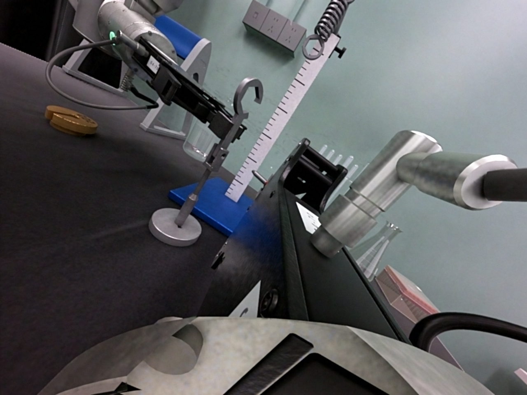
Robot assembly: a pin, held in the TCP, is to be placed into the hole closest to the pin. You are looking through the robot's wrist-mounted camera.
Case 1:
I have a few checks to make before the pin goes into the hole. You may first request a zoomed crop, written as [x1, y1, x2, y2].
[200, 110, 300, 210]
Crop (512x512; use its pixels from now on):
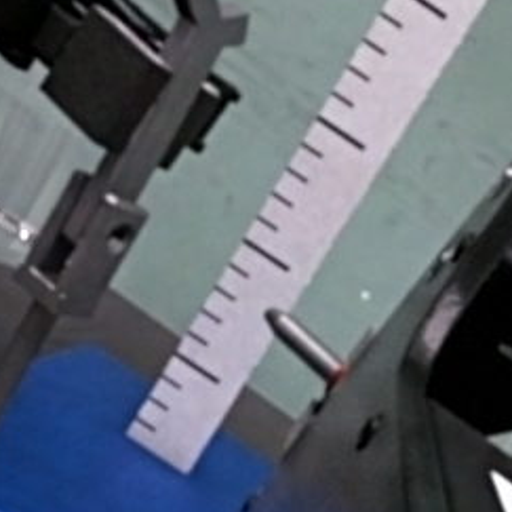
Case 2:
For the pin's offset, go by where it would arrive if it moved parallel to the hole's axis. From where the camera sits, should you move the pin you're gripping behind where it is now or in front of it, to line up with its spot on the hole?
In front
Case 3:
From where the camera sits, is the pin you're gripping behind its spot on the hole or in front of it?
Behind
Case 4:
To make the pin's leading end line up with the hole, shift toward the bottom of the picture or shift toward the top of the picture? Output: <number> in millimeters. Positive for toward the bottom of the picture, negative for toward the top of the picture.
7
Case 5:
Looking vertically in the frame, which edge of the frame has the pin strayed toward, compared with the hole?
The top edge
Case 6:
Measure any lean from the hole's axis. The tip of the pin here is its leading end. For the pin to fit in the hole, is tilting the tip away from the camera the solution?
No
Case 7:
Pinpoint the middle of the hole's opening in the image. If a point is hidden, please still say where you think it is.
(118, 238)
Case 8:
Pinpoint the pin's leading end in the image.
(268, 312)
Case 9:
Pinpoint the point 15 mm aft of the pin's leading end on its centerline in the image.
(320, 358)
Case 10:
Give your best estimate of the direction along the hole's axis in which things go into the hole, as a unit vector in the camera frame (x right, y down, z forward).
[-0.73, -0.62, 0.29]
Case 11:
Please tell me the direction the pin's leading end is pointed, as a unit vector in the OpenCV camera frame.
[-0.65, -0.63, 0.42]
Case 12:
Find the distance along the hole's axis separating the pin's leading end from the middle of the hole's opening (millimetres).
35 mm
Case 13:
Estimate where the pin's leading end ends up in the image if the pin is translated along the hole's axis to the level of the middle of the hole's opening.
(144, 212)
